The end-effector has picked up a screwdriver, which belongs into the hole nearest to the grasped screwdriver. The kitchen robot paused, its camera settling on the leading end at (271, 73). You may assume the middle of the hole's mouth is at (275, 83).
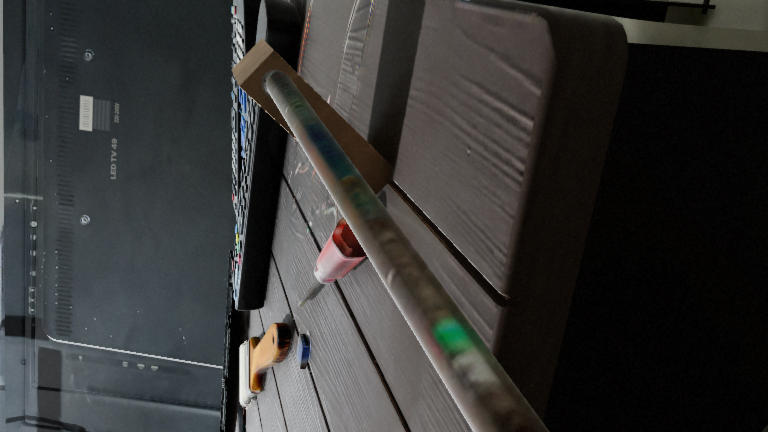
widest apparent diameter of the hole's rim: 24 px
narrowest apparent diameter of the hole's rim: 24 px
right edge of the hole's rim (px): (287, 83)
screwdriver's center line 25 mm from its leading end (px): (292, 105)
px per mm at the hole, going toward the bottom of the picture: 3.6
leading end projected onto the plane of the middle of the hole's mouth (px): (257, 55)

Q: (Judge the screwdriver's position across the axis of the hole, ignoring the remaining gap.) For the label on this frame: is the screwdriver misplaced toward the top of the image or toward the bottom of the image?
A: Top

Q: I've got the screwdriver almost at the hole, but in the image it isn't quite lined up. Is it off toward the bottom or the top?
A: top

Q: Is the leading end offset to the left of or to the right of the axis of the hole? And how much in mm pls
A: left, 4.6 mm

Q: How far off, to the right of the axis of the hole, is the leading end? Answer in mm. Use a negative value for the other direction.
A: -4.6

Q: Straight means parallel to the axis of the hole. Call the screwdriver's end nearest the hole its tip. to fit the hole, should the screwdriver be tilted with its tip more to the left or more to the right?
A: right

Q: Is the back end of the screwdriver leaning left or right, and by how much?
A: Right, 3°

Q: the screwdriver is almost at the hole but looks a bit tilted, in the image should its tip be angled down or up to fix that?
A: its tip should be angled down.

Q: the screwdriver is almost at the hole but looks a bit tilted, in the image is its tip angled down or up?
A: its tip is angled up.
